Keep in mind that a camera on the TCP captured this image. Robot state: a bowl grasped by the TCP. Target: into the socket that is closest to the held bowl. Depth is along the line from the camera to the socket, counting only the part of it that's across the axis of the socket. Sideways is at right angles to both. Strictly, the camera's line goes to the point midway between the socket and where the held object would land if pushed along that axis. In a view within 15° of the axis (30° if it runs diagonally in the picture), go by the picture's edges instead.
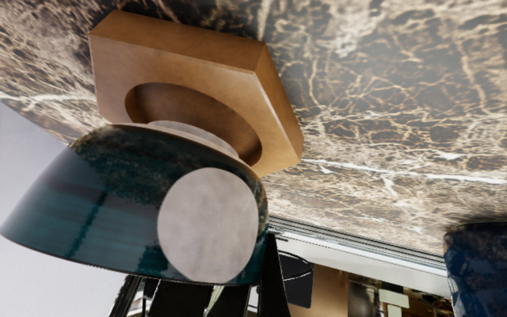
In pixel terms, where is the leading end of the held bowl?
(194, 146)

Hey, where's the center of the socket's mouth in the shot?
(196, 137)

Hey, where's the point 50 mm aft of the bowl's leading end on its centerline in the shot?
(164, 227)

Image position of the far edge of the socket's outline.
(186, 160)

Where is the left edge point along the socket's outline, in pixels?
(125, 106)

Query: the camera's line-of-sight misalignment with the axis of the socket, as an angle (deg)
62 degrees

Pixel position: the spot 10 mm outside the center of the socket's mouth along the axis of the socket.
(190, 151)

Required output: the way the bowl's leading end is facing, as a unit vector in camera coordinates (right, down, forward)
[0.22, -0.90, 0.37]

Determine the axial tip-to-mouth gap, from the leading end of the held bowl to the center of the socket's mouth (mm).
3.9 mm

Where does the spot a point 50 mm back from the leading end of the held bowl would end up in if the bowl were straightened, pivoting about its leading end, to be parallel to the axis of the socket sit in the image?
(158, 226)

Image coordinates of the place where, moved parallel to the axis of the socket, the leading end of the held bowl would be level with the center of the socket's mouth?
(196, 141)

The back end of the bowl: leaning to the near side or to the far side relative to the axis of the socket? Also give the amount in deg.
far side, 5 degrees

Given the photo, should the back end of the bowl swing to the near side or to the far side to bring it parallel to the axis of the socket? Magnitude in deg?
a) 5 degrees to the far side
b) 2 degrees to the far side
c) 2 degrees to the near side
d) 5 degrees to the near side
d

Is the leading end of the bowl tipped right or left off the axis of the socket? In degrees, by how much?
left, 3 degrees

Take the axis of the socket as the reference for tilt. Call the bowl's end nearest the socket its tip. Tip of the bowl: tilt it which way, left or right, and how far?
3° to the right

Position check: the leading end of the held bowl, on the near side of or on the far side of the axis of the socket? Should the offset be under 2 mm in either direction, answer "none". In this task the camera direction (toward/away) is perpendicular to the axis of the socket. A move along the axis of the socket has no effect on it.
far side

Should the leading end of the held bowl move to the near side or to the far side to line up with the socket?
near side
